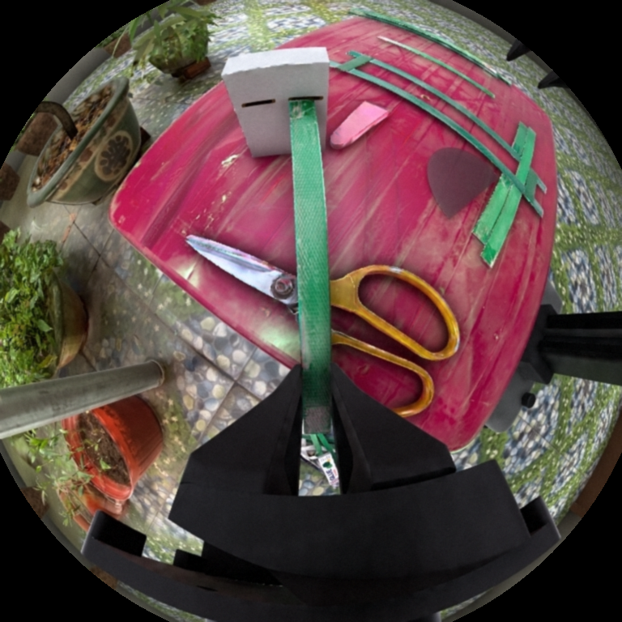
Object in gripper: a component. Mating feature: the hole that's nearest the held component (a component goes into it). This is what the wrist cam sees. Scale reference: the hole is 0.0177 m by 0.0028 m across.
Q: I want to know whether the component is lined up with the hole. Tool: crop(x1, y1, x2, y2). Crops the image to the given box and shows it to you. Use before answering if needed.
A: crop(260, 80, 360, 180)
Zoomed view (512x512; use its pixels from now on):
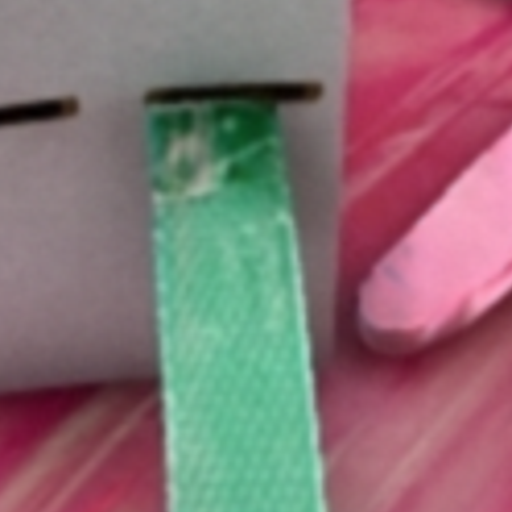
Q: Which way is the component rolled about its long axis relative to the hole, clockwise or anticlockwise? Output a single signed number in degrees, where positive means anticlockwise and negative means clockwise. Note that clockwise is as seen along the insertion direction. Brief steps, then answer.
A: Across its leading end, its midline runs from (150, 107) to (274, 102)
Matched to the hole, that would run from (150, 108) to (274, 101)
So it's rolled about 1° clockwise
Answer: -1
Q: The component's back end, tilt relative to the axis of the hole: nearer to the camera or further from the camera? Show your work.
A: If it were straight, the component would be seen about 36° from end-on
It's seen about 43° from end-on
Its back end leans 43 - 36 = 7° further from the camera, so its leading end points nearer to the camera
Answer: further
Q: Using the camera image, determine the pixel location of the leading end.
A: (212, 104)
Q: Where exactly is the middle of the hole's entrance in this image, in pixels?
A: (233, 94)
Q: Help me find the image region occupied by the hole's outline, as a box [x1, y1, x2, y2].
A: [158, 83, 306, 106]
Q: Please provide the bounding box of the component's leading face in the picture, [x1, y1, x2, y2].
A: [149, 100, 274, 110]
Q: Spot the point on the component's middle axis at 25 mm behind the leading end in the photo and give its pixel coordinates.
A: (219, 244)
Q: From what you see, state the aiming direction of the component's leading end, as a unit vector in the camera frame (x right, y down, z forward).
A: [-0.05, -1.00, -0.08]
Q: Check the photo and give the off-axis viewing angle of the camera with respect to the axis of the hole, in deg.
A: 36
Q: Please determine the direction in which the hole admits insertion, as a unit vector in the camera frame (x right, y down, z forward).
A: [-0.04, -1.00, 0.04]
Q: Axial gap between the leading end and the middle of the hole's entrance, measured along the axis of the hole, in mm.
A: 1.5 mm
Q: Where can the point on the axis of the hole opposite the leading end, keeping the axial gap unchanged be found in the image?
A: (233, 100)
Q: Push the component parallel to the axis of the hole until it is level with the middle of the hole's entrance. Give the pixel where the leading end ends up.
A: (211, 98)
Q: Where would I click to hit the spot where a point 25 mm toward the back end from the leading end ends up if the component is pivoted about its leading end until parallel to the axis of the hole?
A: (217, 226)
